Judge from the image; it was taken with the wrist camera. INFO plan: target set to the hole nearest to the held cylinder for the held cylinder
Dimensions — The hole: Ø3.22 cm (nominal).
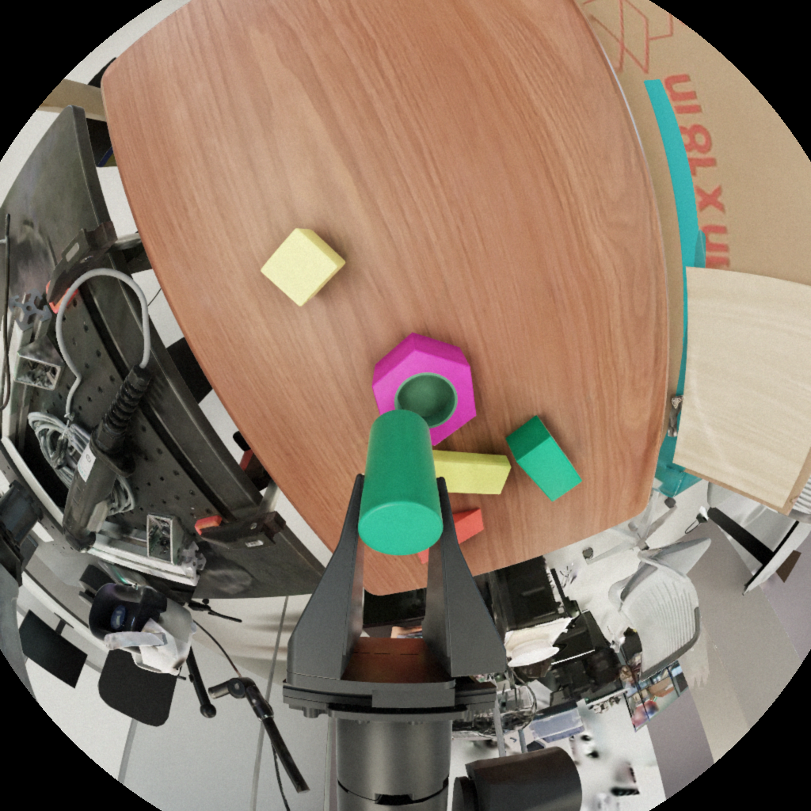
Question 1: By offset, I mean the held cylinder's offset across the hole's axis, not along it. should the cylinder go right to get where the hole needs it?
yes
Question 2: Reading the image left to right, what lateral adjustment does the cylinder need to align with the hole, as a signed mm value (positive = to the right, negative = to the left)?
+15.2 mm
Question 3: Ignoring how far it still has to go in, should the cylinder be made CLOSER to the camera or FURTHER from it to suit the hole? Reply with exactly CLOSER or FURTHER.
CLOSER
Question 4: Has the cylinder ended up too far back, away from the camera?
Yes
